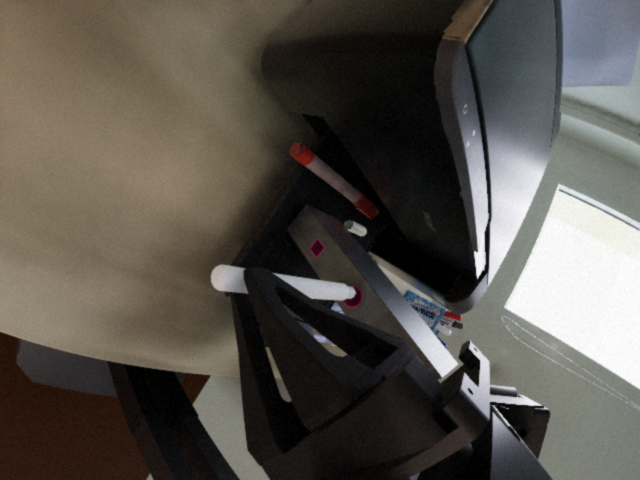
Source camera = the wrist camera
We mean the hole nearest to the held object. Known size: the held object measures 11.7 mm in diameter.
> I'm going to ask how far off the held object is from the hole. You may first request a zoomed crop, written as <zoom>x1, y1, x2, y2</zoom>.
<zoom>290, 240, 390, 340</zoom>
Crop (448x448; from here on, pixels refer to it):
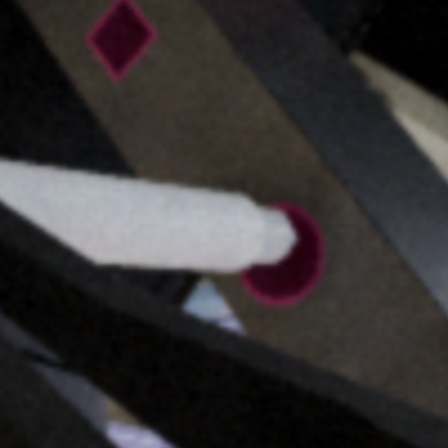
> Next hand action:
Shift the held object 2.8 mm down in the image and 2.6 mm away from the camera. Then guide it straight in.
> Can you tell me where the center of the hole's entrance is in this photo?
(279, 254)
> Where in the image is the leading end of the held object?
(292, 238)
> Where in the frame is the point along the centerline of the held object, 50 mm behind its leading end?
(99, 219)
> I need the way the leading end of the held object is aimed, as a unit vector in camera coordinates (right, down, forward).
[0.61, 0.19, 0.77]
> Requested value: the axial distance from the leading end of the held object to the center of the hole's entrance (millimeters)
0.9 mm
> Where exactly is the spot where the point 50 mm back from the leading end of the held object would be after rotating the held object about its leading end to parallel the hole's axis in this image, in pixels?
(98, 217)
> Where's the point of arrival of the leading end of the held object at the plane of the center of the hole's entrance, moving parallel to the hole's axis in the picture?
(295, 238)
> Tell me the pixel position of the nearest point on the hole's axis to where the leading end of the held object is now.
(277, 253)
